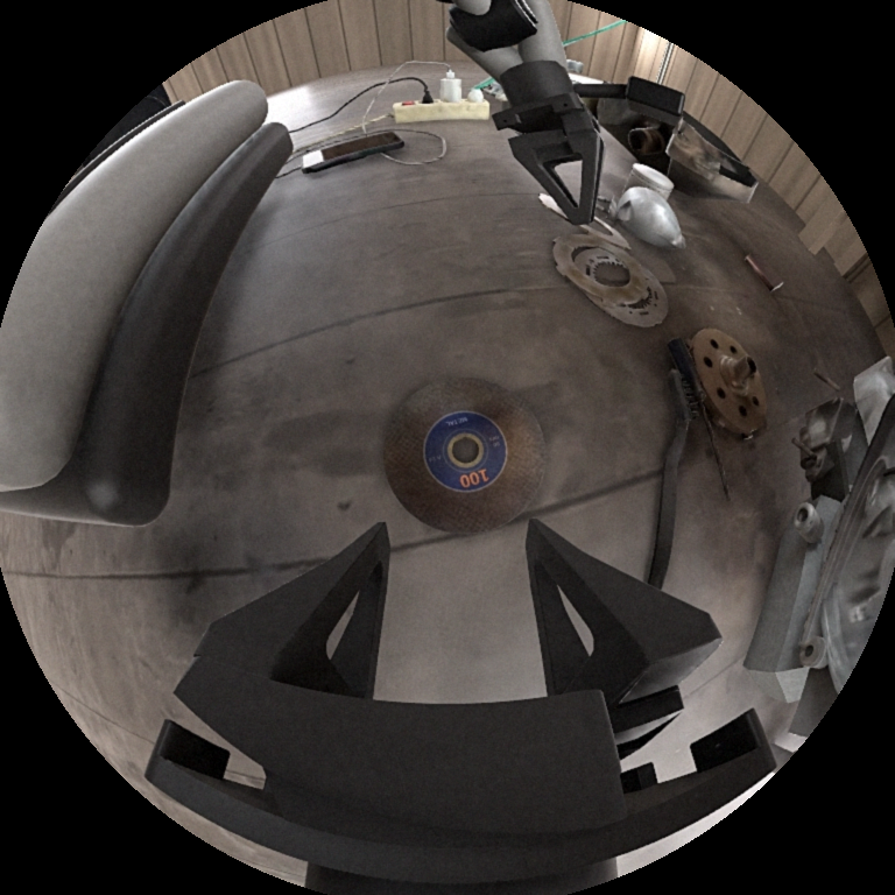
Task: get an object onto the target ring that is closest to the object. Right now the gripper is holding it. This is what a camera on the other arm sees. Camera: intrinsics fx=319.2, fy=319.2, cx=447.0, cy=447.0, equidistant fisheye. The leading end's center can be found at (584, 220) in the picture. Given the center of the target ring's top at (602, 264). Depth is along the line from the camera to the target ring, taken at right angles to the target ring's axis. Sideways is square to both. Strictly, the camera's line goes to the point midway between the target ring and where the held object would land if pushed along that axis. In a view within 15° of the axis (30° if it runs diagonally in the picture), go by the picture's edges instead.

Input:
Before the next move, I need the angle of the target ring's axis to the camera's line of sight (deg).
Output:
56°
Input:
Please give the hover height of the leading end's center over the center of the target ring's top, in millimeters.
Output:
21.6 mm
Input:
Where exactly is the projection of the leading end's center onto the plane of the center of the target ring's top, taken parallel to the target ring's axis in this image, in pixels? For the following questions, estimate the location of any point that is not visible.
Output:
(578, 236)
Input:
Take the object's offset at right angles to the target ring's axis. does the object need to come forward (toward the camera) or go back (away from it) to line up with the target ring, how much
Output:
forward, 29.0 mm
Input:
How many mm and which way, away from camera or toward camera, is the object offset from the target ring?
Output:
29.0 mm away from the camera.
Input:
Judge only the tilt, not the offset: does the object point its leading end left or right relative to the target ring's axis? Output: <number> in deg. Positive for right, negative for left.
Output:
-7
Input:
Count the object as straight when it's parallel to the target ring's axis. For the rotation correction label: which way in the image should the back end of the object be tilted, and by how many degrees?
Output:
Left, 7°
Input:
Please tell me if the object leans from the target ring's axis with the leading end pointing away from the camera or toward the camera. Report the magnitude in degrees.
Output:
Toward, 19°
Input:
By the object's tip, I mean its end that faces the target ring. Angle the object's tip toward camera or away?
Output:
away
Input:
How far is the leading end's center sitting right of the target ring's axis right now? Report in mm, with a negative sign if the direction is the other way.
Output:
-31.0
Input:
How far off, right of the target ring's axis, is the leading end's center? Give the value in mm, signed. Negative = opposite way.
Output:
-31.0
